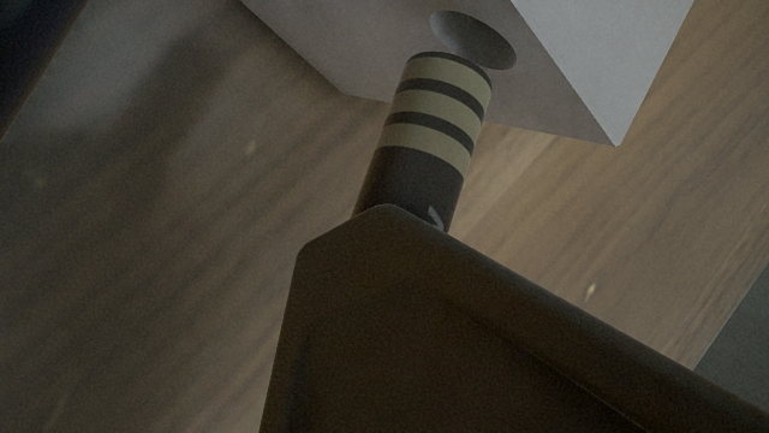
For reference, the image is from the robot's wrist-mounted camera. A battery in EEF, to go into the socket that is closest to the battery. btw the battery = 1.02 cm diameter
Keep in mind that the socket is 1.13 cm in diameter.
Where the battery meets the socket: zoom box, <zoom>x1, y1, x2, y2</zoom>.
<zoom>250, 0, 590, 340</zoom>
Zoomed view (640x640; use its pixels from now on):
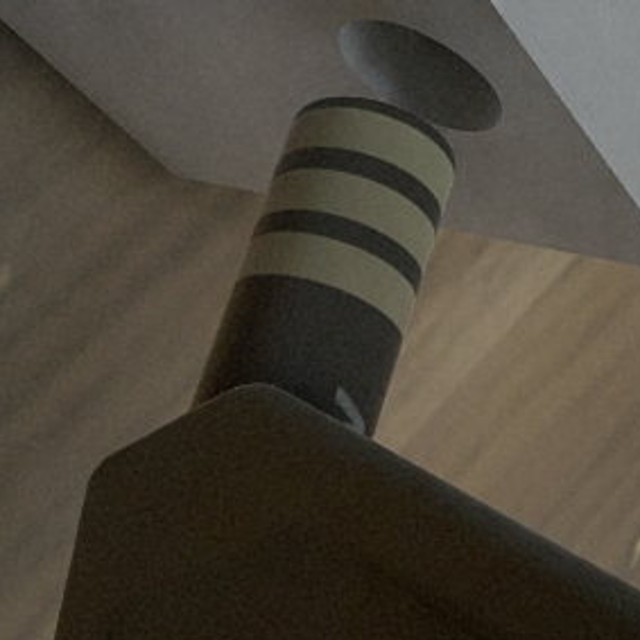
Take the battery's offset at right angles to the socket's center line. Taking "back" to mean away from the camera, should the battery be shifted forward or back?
back
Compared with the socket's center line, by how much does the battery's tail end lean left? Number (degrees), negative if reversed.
-10
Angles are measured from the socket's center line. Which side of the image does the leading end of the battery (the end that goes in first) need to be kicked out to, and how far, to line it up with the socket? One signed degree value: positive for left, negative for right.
-10°
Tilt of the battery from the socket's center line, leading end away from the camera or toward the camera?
away
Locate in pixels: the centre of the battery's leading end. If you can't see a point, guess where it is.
(379, 128)
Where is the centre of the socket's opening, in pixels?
(418, 77)
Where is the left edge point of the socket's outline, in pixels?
(339, 32)
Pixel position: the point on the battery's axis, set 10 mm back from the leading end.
(330, 274)
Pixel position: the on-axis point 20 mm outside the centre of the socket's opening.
(263, 353)
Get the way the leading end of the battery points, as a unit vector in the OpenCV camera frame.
[0.31, -0.90, 0.30]
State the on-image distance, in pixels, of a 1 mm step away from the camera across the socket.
6.7
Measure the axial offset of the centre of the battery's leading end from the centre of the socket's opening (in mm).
5.0
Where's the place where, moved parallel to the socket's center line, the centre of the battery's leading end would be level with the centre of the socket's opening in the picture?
(418, 59)
